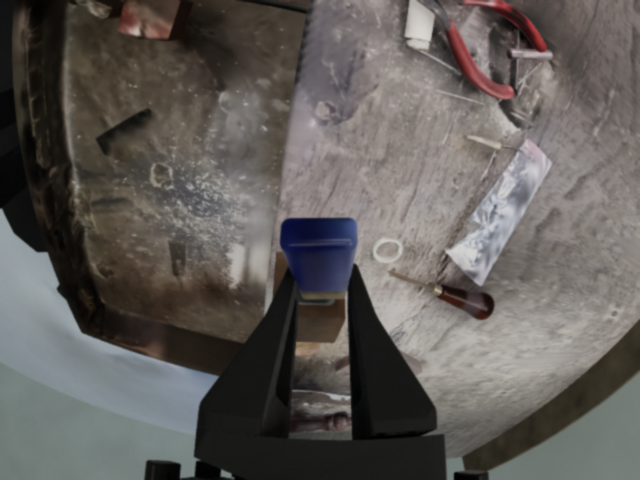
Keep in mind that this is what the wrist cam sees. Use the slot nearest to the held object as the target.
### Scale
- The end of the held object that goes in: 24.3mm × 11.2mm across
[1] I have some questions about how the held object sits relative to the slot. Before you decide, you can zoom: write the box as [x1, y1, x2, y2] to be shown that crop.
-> [200, 140, 400, 340]
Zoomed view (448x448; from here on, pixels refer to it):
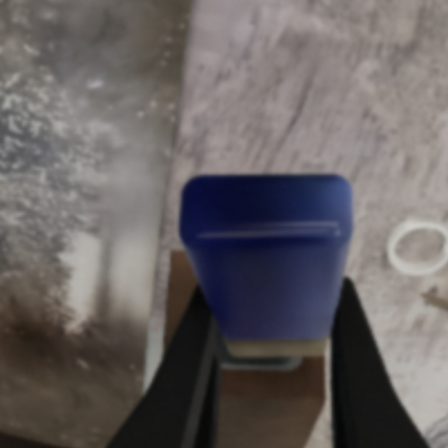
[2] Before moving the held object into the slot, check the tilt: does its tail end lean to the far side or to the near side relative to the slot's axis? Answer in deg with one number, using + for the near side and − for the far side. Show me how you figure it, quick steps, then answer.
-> If it were straight, the held object would be seen about 26° from end-on
It's seen about 13° from end-on
Its tail end leans 26 - 13 = 13° to the near side, so its leading end points to the far side
So: 13
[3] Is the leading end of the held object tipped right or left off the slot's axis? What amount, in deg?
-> 4 degrees right
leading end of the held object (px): (278, 336)
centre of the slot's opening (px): (241, 341)
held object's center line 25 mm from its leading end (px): (277, 308)
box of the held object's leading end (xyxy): [229, 314, 325, 358]
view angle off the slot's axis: 25 degrees
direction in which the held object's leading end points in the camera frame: [0.02, 0.38, 0.93]
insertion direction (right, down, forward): [-0.09, 0.57, 0.82]
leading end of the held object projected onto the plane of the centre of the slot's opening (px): (276, 344)
